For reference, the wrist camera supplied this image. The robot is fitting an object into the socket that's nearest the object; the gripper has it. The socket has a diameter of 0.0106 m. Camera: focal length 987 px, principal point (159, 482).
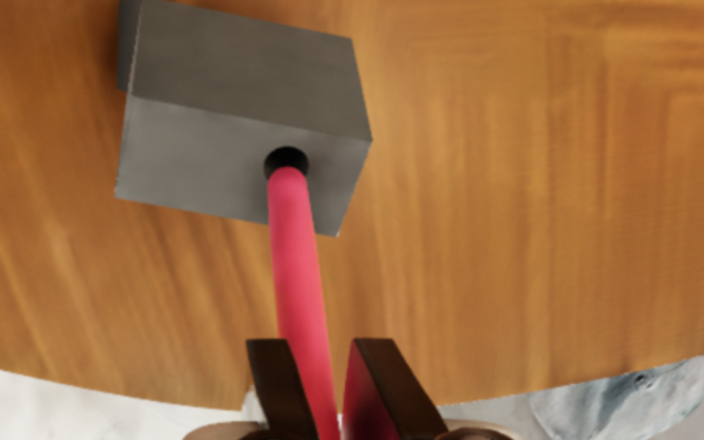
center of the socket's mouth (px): (285, 167)
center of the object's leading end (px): (286, 179)
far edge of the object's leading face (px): (287, 194)
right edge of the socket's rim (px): (309, 163)
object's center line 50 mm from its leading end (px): (300, 312)
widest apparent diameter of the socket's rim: 47 px
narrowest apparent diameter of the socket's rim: 40 px
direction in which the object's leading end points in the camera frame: [0.03, -0.73, 0.68]
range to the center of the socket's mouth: 24.0 cm
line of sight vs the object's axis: 30.3 deg
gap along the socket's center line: 1.3 mm
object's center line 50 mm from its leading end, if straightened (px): (298, 315)
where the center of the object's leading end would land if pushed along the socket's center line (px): (285, 176)
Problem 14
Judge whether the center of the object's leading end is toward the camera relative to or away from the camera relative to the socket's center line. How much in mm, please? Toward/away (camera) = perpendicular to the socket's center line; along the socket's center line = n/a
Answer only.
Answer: away, 2.4 mm
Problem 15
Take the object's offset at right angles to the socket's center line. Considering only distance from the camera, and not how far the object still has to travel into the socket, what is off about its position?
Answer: It is too far from the camera
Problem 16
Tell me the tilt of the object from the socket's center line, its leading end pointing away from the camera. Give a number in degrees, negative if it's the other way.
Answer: 1.0
